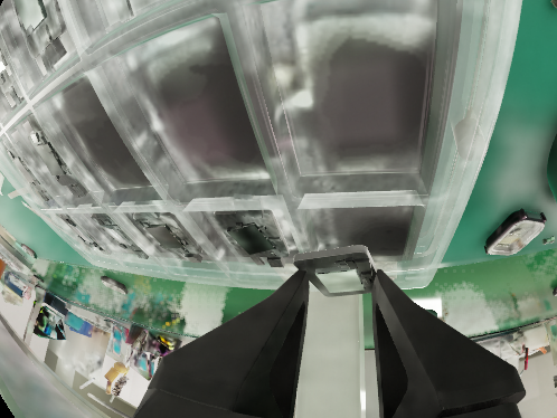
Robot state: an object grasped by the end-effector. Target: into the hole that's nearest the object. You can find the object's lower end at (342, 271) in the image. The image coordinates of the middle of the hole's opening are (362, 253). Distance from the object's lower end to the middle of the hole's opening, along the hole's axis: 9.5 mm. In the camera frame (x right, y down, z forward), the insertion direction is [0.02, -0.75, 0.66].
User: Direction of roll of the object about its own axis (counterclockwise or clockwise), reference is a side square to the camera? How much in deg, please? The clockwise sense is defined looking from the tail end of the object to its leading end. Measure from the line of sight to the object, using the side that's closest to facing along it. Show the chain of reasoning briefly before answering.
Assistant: Across its leading end, its midline runs from (310, 275) to (376, 267)
Square to the camera, that would run from (308, 270) to (376, 272)
So it's rolled about 18° counterclockwise
Final answer: counterclockwise, 18°
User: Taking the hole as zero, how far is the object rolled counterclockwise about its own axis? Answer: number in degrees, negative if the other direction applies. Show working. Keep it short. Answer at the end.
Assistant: Across its leading end, its midline runs from (310, 275) to (376, 267)
Matched to the hole, that would run from (308, 271) to (377, 271)
So it's rolled about 14° counterclockwise
Final answer: 14
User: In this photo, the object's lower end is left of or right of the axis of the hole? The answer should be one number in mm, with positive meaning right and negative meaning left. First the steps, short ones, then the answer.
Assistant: Leading end at (342, 271), hole at (362, 253)
Gap along the axis ≈ 9.5 mm
Pushed straight in, it lands at (342, 252)
Its miss has a component of 20.1 px left
Scale that way ≈ 2.27 px/mm
Offset = 20.1 / 2.27 = 8.9 mm
Final answer: -8.9
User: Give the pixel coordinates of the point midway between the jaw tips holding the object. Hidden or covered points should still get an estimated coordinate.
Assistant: (340, 279)
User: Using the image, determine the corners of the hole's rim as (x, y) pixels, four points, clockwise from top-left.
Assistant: (298, 209), (426, 205), (404, 280), (321, 282)
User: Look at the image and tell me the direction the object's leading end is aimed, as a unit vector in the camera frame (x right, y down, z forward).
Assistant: [0.03, -0.74, 0.67]
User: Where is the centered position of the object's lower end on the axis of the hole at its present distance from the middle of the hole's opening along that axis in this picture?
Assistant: (363, 272)
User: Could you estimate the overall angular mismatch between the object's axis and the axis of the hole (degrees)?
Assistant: 1°
